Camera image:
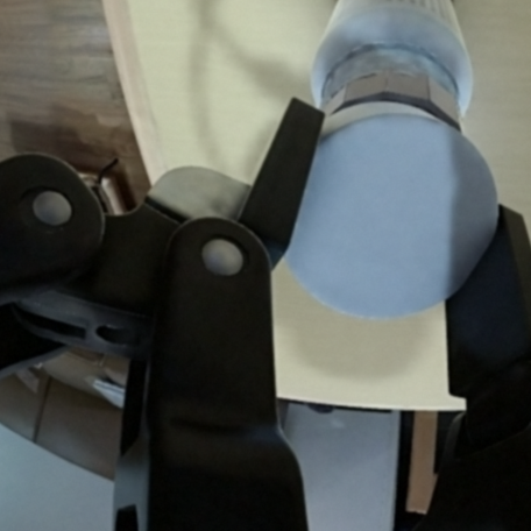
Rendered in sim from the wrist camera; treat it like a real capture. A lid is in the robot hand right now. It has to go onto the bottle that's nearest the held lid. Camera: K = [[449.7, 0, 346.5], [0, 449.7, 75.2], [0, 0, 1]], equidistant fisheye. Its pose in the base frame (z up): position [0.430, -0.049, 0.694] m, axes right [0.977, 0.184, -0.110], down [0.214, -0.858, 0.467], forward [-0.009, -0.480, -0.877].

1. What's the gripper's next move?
Tilt the lid's tail end 11° to the left and 25° further from the camera, pivoting on its leading end. Move the lid 1.8 mm to the right and 2.4 mm nearer to the camera. Then slide it straight on.

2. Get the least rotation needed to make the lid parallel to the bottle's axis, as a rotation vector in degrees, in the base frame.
[26, -6, 0]

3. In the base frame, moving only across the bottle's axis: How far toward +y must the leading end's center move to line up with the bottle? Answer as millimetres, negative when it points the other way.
2.7

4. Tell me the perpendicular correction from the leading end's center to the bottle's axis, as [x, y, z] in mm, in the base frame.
[1.4, 2.7, 0.0]

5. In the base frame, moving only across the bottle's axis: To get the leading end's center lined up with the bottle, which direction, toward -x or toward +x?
+x

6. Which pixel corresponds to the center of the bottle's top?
(389, 159)

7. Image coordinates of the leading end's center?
(379, 198)

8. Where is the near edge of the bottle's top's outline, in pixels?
(394, 91)

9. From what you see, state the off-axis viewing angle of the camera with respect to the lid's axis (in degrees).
21°

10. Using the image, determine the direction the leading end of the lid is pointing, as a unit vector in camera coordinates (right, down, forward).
[-0.09, -0.06, 0.99]

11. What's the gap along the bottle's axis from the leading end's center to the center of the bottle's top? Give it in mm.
11.3 mm

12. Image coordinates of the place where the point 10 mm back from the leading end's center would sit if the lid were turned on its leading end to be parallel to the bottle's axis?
(376, 230)

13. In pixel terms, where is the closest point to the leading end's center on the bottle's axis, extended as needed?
(388, 191)

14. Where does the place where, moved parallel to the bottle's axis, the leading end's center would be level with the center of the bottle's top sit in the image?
(381, 167)
